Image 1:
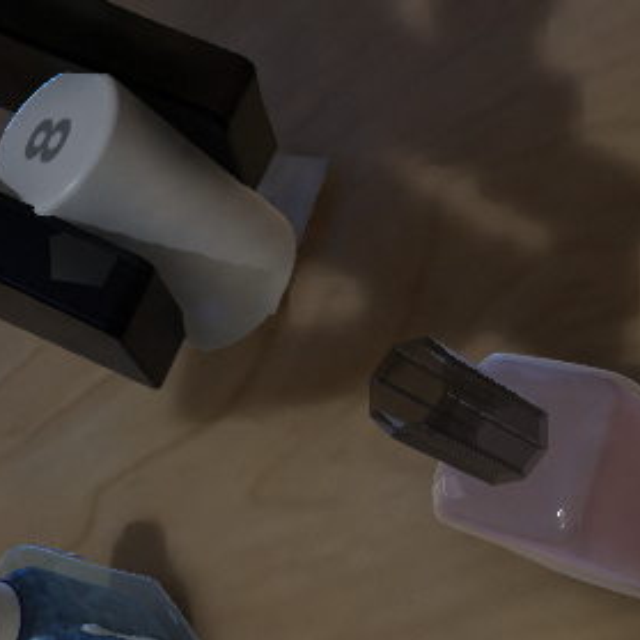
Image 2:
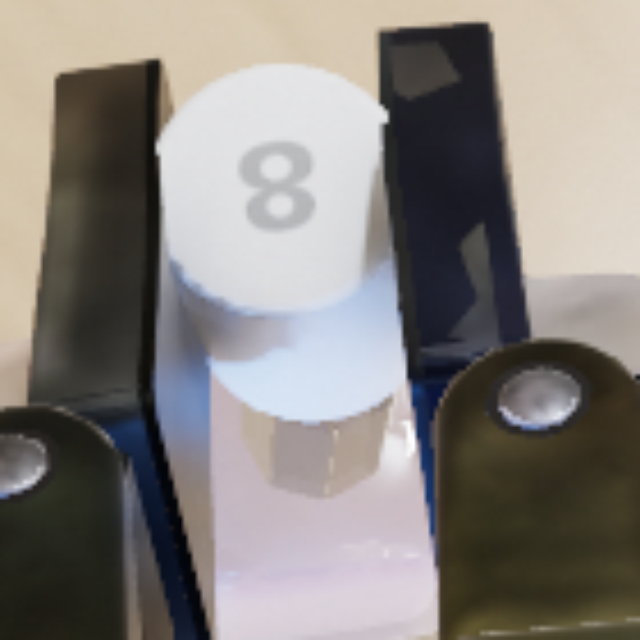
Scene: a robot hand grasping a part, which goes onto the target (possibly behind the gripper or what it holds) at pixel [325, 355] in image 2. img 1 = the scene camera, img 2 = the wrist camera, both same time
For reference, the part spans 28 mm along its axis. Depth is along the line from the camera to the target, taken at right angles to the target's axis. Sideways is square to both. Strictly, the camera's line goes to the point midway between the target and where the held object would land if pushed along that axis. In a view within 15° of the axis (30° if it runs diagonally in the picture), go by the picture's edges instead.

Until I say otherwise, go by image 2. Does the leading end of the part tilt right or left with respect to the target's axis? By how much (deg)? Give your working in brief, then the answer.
Leading end at x=315, y=303
20 mm back along its center line: x=289, y=221
If it were straight, that would be at x=323, y=217
The difference has a component of 33.7 px left
At about 15.16 px/mm, that's 33.7 / 15.16 = 2.2 mm
Its rear end leans asin(2.2 / 20) = 6° that way, so its leading end points right
Final answer: right, 6°
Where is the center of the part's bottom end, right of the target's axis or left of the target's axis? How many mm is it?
left, 1.2 mm
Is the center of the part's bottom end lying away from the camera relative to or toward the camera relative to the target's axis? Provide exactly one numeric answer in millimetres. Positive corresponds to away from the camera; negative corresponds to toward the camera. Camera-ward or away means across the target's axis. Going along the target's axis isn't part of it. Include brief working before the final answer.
Image 2: leading end at x=315, y=303, target at x=325, y=355
Image 1: leading end at x=232, y=278, target at x=409, y=386
Let g be the gap along the axis, d the offset away from image 2's camera, and s the offset to the right in image 2
s ≈ -1.2 mm
In image 2 it looks 3.7 mm out along the axis: 0.27 g + 0.96 d + 0.01 s = 3.7
In image 1 it looks 22.9 mm out along the axis: 0.66 g - 0.75 d + 0.01 s = 22.9
Solving: g = 29.6 mm, d = -4.5 mm
Final answer: -4.5
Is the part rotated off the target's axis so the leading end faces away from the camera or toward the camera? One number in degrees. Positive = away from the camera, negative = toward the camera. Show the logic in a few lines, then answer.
Leading end at x=315, y=303
20 mm back along its center line: x=289, y=221
If it were straight, that would be at x=323, y=217
The difference has a component of 6.8 px toward the camera
At about 14.34 px/mm, that's 6.8 / 14.34 = 0.5 mm
Its rear end leans asin(0.5 / 20) = 1° that way, so its leading end points away from the camera
Final answer: +1
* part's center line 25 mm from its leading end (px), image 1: x=66, y=154
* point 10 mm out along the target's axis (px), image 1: x=360, y=360
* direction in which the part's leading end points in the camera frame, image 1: [0.57, 0.38, 0.73]
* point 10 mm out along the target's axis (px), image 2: x=329, y=321
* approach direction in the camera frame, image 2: [-0.12, 0.31, 0.94]
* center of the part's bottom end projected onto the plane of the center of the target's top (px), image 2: x=305, y=405
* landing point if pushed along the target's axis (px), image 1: x=391, y=365
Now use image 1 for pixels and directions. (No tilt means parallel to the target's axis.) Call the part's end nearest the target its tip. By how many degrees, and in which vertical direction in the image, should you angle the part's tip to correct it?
6° up
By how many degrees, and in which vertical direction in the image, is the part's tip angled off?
6° down
